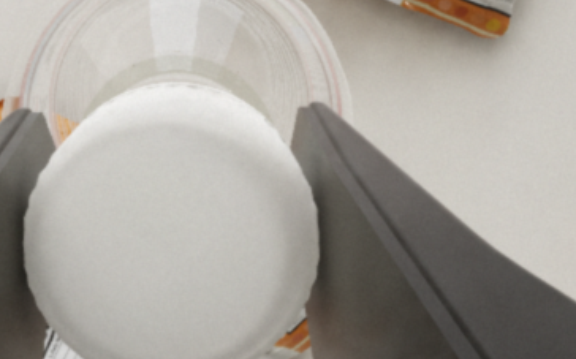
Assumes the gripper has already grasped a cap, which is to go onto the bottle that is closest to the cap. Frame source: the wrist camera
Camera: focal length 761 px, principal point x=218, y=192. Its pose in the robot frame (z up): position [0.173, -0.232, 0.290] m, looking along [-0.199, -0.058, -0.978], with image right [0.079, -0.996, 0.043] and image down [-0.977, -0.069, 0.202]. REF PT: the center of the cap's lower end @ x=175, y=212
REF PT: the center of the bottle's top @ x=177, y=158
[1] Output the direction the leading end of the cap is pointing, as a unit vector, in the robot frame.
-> [0.03, 0.00, -1.00]
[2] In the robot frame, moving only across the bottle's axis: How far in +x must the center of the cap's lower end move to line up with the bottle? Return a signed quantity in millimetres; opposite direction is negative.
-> 1.7
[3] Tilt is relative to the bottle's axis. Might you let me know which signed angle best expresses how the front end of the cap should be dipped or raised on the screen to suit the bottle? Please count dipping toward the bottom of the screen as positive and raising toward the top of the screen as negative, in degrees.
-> +2°
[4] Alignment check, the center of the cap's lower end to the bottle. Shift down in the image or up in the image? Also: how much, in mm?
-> up, 1.7 mm
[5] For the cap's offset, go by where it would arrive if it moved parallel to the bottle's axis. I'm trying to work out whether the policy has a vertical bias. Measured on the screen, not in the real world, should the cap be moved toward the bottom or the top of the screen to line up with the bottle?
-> Top
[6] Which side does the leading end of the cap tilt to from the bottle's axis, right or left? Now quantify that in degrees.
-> 0°
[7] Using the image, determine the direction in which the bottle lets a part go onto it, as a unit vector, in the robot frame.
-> [0.00, 0.00, -1.00]
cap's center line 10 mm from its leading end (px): x=173, y=238
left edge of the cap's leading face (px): x=45, y=213
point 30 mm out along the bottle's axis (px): x=174, y=203
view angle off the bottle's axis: 9°
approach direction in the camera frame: [-0.04, -0.20, 0.98]
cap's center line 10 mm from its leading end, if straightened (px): x=174, y=235
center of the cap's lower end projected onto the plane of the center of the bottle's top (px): x=177, y=170
